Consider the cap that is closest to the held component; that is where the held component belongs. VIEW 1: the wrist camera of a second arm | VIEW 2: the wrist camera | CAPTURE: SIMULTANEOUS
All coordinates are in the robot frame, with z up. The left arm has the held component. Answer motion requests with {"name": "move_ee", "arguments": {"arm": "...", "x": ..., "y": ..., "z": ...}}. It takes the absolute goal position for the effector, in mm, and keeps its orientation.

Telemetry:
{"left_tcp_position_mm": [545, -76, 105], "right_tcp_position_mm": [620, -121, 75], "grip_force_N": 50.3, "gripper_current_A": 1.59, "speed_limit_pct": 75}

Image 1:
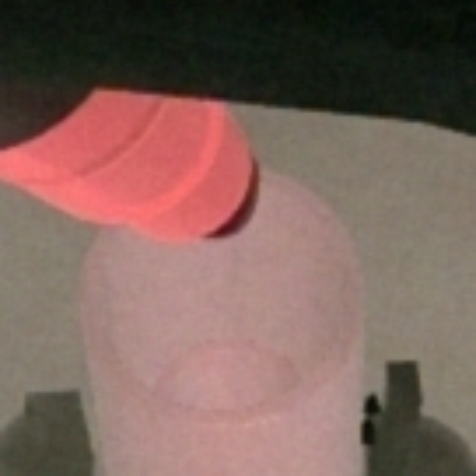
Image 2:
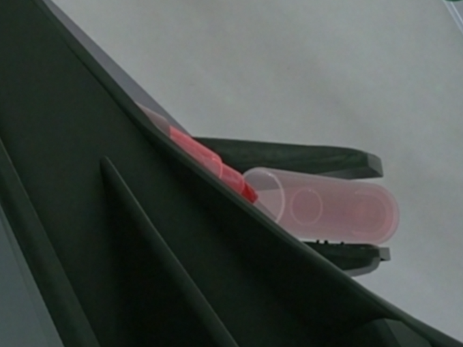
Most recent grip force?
50.3 N
